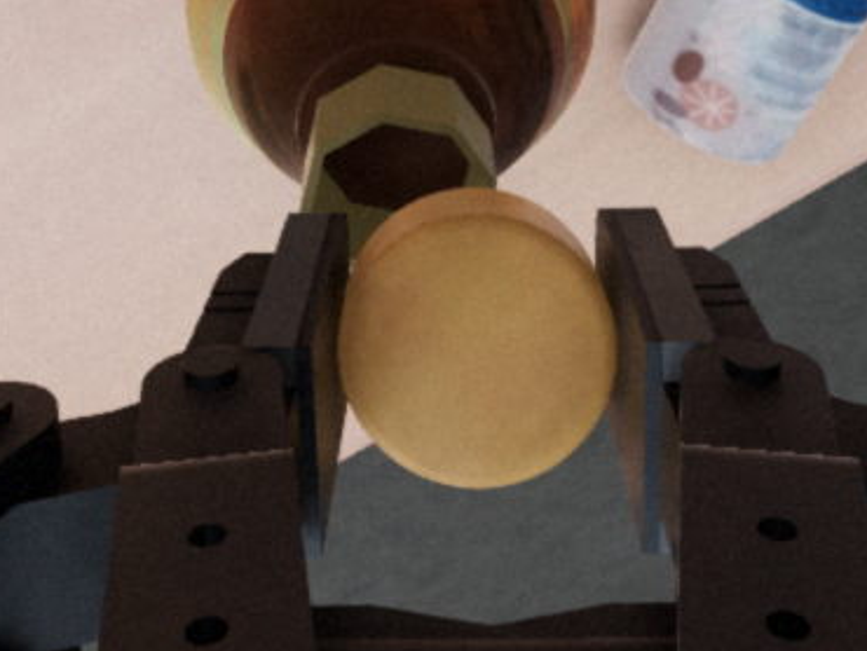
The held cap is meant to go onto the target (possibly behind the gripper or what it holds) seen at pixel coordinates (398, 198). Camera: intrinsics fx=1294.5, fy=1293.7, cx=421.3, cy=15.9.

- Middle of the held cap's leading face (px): (472, 313)
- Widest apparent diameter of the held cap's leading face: 259 px
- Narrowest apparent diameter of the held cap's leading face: 253 px
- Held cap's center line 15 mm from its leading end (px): (476, 352)
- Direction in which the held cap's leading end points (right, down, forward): [0.02, -0.06, 1.00]
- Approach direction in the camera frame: [-0.03, -0.43, 0.90]
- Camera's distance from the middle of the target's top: 16.8 cm
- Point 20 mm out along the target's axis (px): (400, 295)
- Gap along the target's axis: 16 mm
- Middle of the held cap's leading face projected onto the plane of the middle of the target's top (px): (465, 235)
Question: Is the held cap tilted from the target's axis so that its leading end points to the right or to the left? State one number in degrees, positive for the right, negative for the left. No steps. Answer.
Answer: 1
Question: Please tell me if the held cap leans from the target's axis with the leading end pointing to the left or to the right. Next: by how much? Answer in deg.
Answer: Right, 1 degree
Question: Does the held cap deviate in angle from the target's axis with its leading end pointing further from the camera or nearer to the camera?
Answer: Further
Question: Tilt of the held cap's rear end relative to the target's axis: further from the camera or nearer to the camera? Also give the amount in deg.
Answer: Nearer, 23 degrees
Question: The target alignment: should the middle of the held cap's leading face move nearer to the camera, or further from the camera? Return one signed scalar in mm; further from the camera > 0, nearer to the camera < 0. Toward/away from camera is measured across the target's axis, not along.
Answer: -6
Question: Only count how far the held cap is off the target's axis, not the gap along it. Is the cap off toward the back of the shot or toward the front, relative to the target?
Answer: Toward the back
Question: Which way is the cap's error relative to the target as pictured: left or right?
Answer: Right
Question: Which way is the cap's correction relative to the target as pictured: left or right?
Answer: Left
